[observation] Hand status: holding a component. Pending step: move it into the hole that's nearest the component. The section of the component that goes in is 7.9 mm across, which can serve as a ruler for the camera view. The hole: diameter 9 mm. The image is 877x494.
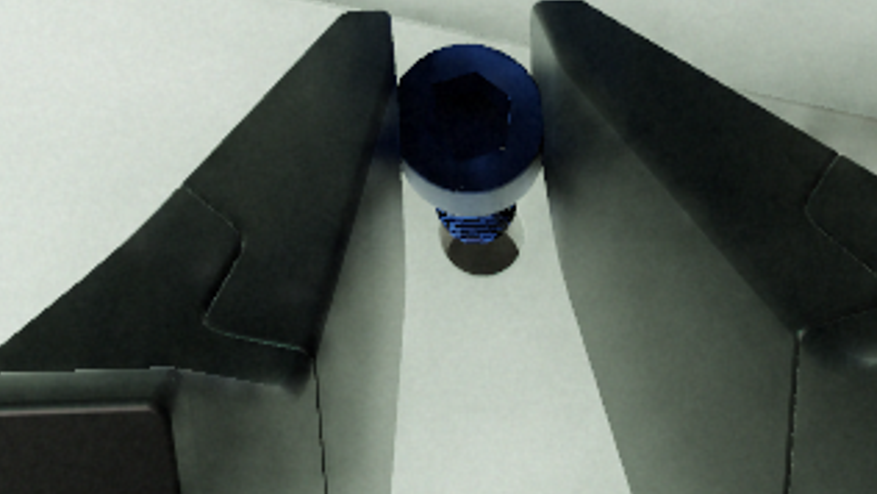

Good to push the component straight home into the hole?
Not yet. Move the component 0.002 m toward the top of the picture. Then guide it straight in.

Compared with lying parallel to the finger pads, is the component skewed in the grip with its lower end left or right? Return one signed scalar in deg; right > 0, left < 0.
+3.8

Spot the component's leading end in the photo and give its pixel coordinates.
(475, 202)

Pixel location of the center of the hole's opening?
(481, 232)

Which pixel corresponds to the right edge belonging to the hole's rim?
(523, 231)

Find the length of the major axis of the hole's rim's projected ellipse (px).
84 px

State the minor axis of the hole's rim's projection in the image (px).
80 px

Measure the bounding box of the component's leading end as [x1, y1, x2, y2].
[434, 161, 516, 243]

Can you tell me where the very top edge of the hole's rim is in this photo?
(478, 191)

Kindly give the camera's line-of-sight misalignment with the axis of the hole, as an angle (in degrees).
14.2 deg

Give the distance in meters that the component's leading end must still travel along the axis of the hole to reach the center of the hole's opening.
Can't tell exactly from nearly end-on: roughly 0.011 to 0.028 m. A side view would help.

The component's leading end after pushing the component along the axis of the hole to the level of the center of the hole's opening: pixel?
(478, 249)
